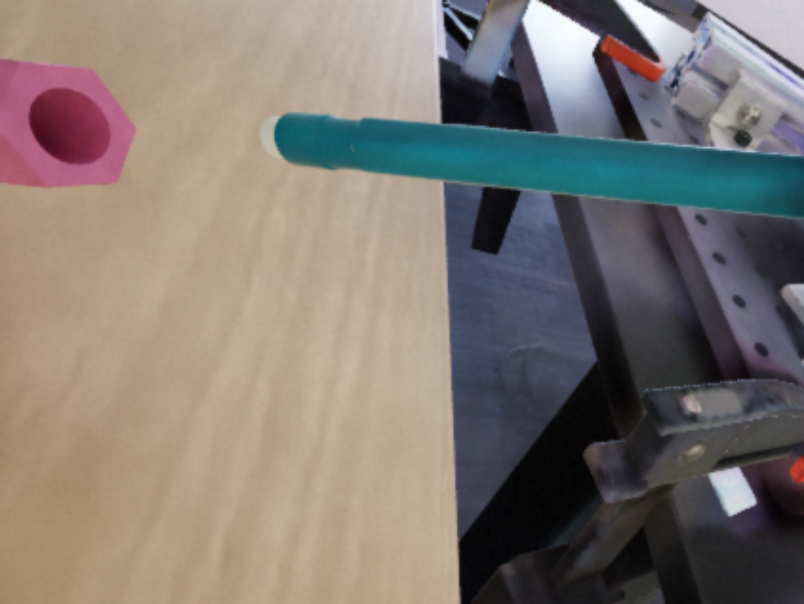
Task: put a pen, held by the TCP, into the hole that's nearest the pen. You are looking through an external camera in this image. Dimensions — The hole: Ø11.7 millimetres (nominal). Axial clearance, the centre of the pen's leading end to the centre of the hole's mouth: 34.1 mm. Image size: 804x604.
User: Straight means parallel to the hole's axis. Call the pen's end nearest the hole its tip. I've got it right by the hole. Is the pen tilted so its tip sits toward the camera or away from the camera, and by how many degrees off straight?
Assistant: Tip away from the camera, 8°

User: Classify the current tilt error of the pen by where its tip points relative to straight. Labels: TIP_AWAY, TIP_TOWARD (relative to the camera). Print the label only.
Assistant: TIP_AWAY

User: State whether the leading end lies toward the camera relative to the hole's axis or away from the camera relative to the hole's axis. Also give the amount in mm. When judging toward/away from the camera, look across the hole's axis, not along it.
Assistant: 0 mm

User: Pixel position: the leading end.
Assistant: (276, 137)

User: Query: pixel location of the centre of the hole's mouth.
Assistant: (72, 127)

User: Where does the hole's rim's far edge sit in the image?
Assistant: (110, 130)

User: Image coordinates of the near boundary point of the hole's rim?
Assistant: (29, 123)

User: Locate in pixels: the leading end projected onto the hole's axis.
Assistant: (278, 147)

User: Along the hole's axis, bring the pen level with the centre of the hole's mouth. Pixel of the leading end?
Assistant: (68, 116)

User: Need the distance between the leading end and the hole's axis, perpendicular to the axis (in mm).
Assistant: 2
